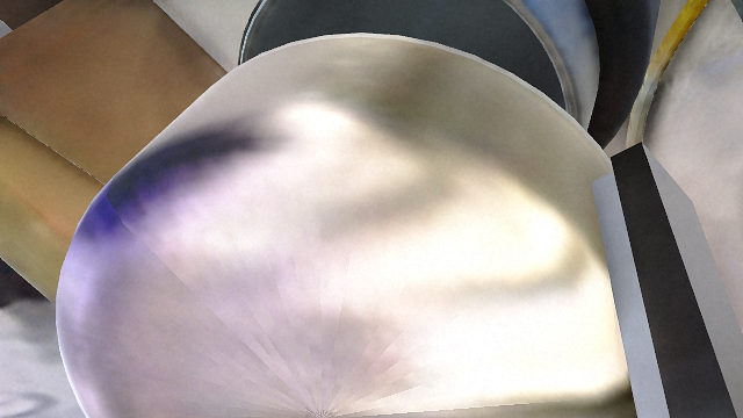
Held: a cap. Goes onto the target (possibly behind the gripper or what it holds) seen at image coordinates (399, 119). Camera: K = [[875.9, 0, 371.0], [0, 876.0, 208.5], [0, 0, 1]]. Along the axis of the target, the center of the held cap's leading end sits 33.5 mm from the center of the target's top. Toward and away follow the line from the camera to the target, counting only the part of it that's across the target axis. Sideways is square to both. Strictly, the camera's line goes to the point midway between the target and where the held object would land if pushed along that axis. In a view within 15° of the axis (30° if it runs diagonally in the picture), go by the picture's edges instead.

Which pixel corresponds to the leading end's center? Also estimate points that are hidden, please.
(387, 275)
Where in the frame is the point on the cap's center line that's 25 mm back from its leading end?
(329, 402)
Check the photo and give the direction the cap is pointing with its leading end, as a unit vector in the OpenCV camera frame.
[0.28, -0.51, 0.82]
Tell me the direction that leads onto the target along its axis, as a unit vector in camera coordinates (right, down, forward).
[0.32, -0.57, 0.76]
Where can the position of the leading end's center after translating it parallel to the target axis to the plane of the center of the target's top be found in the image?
(451, 147)
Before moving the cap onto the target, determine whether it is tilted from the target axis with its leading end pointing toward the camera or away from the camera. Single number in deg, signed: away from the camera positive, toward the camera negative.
+5
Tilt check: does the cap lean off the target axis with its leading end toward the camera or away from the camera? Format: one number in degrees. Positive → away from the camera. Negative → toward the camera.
+5
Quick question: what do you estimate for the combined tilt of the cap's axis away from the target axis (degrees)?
5°
